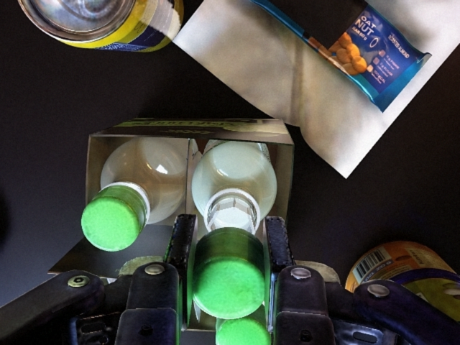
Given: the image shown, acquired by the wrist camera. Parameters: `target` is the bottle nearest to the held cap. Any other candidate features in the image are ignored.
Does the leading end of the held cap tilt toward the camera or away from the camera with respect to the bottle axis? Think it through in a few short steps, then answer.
If it were straight, the held cap would be seen about 24° from end-on
It's seen about 32° from end-on
Its rear end leans 32 - 24 = 8° away from the camera, so its leading end points toward the camera
Answer: toward

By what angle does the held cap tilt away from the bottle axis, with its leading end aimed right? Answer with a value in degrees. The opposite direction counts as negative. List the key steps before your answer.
Leading end at [229, 259]
10 mm back along its center line: [229, 275]
If it were straight, that would be at [228, 271]
The difference has a component of 0.6 px right
At about 3.02 px/mm, that's 0.6 / 3.02 = 0.2 mm
Its rear end leans asin(0.2 / 10) = 1° that way, so its leading end points left
Answer: -1

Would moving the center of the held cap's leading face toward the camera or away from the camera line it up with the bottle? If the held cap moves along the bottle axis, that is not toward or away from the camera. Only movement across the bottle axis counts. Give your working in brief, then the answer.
Leading end at [229, 259], bottle at [231, 229]
Gap along the axis ≈ 36.8 mm
Pushed straight on, it lands at [232, 223]
Its miss has a component of 5.9 px toward the camera
Scale that way ≈ 2.22 px/mm
Offset = 5.9 / 2.22 = 2.7 mm
Answer: away

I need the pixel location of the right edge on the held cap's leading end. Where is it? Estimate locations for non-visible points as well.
[266, 261]

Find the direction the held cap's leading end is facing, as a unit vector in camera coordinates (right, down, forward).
[0.02, -0.37, 0.93]

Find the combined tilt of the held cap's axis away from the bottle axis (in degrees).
9°
